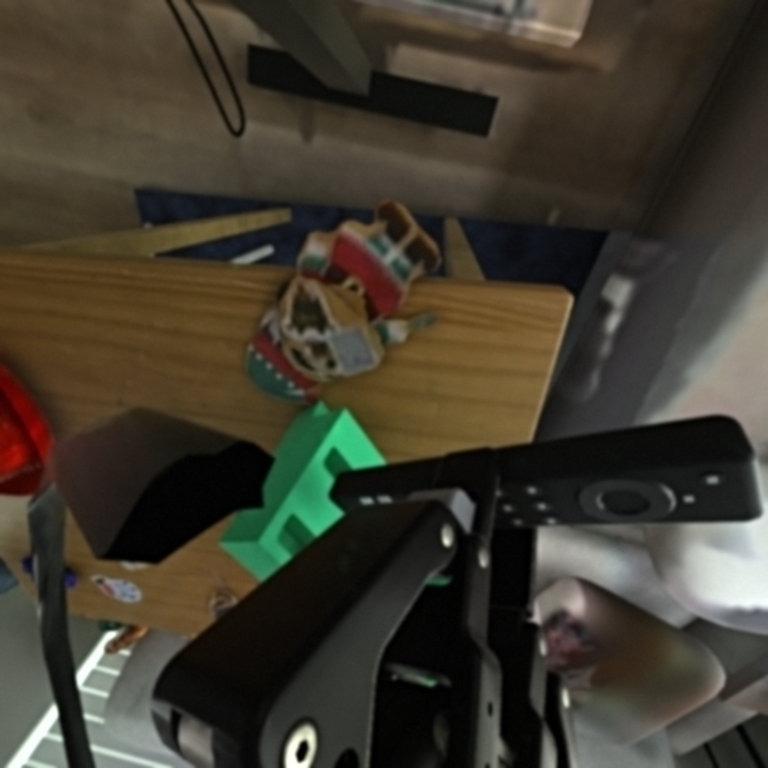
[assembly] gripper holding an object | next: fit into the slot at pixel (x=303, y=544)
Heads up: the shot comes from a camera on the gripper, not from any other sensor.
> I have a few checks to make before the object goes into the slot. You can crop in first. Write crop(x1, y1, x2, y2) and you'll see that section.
crop(190, 250, 660, 720)
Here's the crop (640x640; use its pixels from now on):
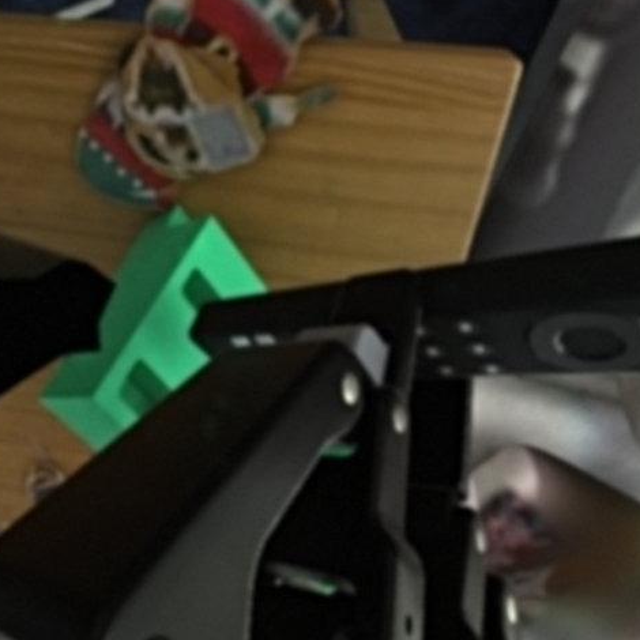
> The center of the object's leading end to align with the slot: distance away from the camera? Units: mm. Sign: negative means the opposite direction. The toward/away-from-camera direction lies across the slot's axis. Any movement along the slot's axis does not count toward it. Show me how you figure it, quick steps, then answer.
Leading end at [215, 342], slot at [154, 401]
Gap along the axis ≈ 26.6 mm
Pushed straight in, it lands at [166, 347]
Its miss has a component of 11.5 px farther from the camera
Scale that way ≈ 1.96 px/mm
Offset = 11.5 / 1.96 = 5.9 mm
Final answer: -5.9
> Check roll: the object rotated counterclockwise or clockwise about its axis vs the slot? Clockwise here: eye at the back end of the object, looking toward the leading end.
Counterclockwise
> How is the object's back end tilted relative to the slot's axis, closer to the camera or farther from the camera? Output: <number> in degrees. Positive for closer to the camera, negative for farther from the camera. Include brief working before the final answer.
Leading end at [215, 342]
50 mm back along its center line: [329, 332]
If it were straight, that would be at [330, 331]
The difference has a component of 0.7 px closer to the camera
At about 1.62 px/mm, that's 0.7 / 1.62 = 0.4 mm
Its back end leans asin(0.4 / 50) = 0° that way
Final answer: 0
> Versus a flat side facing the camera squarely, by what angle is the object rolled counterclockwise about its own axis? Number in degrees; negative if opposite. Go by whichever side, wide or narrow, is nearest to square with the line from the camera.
-36
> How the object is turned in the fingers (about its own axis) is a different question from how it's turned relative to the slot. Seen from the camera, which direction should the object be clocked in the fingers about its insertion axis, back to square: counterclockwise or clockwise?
clockwise
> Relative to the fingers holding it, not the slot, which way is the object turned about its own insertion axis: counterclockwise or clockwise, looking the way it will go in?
Counterclockwise
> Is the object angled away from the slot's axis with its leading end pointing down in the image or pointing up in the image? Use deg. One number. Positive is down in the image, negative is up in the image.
-1
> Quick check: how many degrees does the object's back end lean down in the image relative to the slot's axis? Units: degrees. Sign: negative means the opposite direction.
+1
